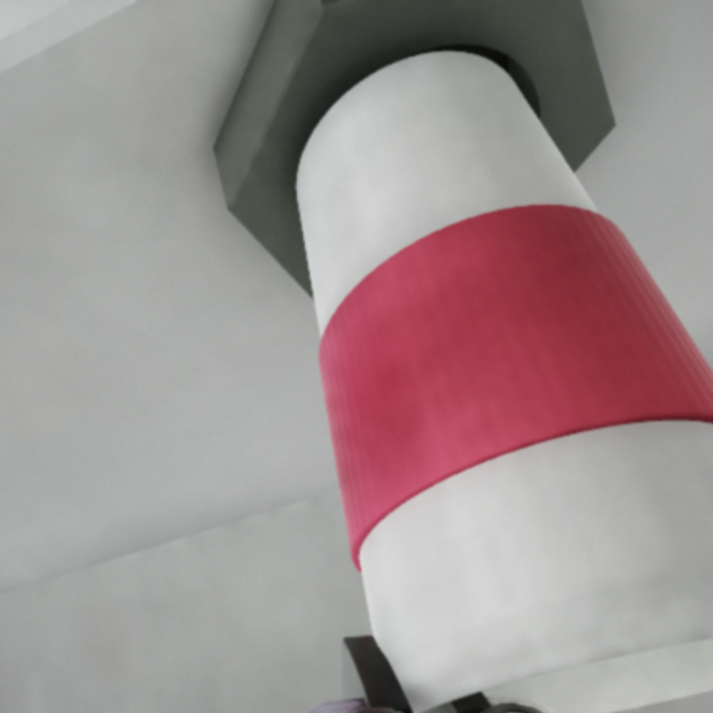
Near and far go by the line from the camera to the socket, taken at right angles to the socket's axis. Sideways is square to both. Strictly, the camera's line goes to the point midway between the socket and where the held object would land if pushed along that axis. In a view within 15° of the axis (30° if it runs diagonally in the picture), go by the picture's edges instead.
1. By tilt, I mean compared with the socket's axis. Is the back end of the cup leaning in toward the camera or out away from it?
away
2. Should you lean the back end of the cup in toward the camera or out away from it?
toward
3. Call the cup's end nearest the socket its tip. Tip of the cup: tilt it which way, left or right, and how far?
2° to the left
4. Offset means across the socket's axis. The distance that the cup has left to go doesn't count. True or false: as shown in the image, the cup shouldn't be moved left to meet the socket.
True
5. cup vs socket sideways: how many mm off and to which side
2.7 mm, left
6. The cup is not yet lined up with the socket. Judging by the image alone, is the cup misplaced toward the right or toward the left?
Toward the left
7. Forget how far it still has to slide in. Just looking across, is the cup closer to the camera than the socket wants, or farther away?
closer
